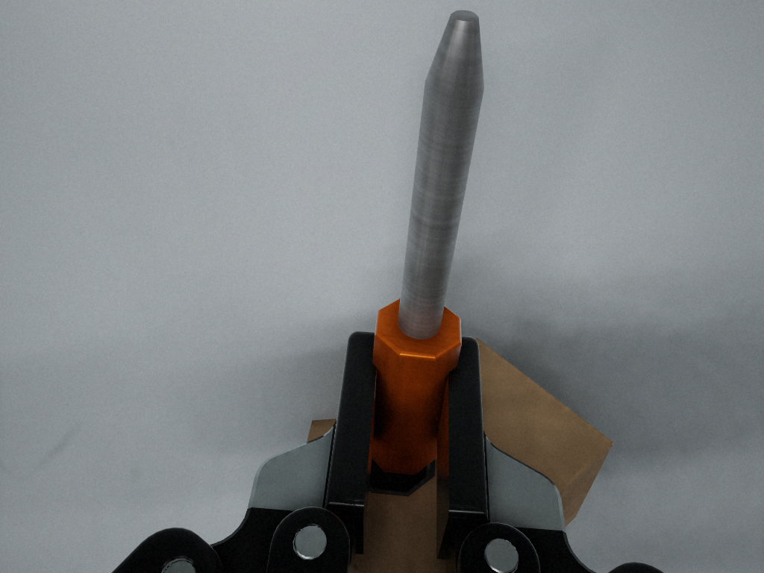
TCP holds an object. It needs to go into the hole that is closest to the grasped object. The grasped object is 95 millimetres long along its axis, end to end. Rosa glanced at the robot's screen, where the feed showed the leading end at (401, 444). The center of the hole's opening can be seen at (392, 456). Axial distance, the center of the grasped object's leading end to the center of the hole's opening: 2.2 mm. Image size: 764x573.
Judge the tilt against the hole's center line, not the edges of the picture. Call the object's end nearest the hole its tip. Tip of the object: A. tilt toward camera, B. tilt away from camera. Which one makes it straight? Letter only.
A
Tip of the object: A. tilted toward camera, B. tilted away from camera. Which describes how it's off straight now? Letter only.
B
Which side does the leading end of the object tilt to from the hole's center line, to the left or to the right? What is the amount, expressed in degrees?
0°
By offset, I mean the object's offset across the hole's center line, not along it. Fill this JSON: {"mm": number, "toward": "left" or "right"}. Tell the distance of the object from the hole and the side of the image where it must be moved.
{"mm": 1.6, "toward": "left"}
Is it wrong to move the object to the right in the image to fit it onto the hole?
Yes
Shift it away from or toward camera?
Toward
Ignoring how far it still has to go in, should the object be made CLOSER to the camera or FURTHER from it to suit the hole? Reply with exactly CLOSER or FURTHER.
CLOSER
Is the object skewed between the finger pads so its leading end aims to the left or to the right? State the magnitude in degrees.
Left, 2°
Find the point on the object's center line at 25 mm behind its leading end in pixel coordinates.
(411, 375)
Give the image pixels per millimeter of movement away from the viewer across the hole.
3.7
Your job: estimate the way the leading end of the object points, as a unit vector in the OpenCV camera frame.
[-0.06, 0.74, 0.67]
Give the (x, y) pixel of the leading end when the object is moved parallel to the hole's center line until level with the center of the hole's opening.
(400, 450)
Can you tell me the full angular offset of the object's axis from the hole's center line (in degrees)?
2°
